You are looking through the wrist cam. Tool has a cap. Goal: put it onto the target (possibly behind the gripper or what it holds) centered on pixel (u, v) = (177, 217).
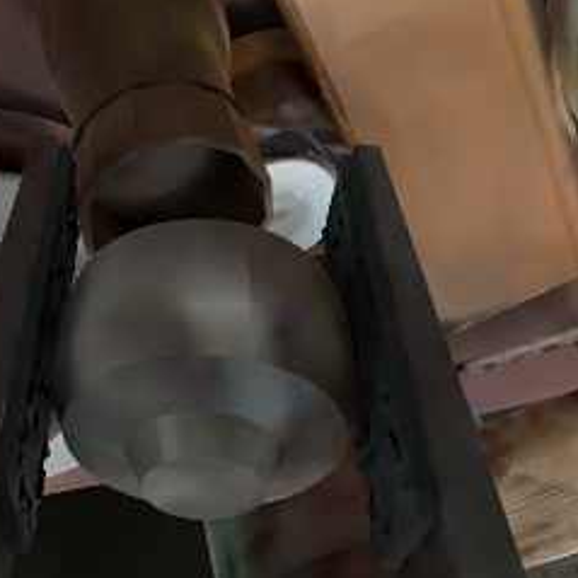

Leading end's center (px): (202, 311)
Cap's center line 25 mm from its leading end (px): (203, 480)
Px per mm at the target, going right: 5.4
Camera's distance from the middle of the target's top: 13.8 cm
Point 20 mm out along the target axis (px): (198, 302)
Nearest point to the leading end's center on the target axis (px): (203, 323)
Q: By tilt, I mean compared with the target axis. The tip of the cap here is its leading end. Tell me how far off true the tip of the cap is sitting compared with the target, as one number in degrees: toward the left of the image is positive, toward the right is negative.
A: -11°
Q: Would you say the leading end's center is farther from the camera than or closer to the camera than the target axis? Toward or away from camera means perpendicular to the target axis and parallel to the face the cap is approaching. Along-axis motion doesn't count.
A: Closer
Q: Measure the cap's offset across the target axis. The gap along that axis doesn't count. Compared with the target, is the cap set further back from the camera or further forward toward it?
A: Further forward
